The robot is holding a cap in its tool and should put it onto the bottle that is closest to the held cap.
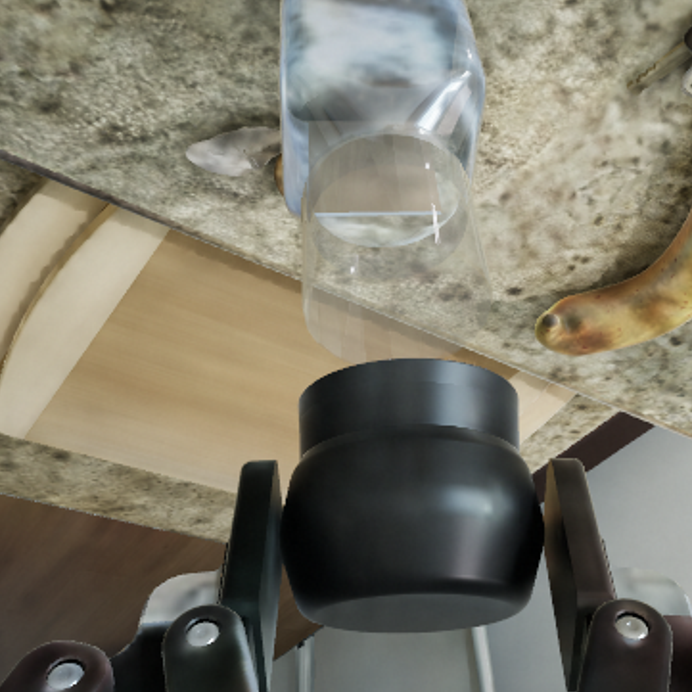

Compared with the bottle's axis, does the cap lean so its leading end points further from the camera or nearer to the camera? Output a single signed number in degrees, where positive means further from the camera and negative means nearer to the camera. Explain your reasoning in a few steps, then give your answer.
If it were straight, the cap would be seen about 55° from end-on
It's seen about 67° from end-on
Its rear end leans 67 - 55 = 12° further from the camera, so its leading end points nearer to the camera
Answer: -12
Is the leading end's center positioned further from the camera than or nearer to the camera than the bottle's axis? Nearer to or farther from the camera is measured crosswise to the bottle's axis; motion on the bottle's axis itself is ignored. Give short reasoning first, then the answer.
Leading end at x=408, y=405, bottle at x=399, y=313
Gap along the axis ≈ 21.9 mm
Pushed straight on, it lands at x=400, y=328
Its miss has a component of 15.1 px further from the camera
Scale that way ≈ 2.78 px/mm
Offset = 15.1 / 2.78 = 5.4 mm
Answer: further
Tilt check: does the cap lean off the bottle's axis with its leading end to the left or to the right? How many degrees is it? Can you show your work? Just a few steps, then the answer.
Leading end at x=408, y=405
30 mm back along its center line: x=412, y=547
If it were straight, that would be at x=422, y=535
The difference has a component of 11.7 px to the left
At about 5.12 px/mm, that's 11.7 / 5.12 = 2.3 mm
Its rear end leans asin(2.3 / 30) = 4° that way, so its leading end points to the right
Answer: 4° right
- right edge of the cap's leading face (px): x=518, y=400
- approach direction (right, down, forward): [-0.10, -0.70, 0.71]
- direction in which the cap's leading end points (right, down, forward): [-0.03, -0.83, 0.55]
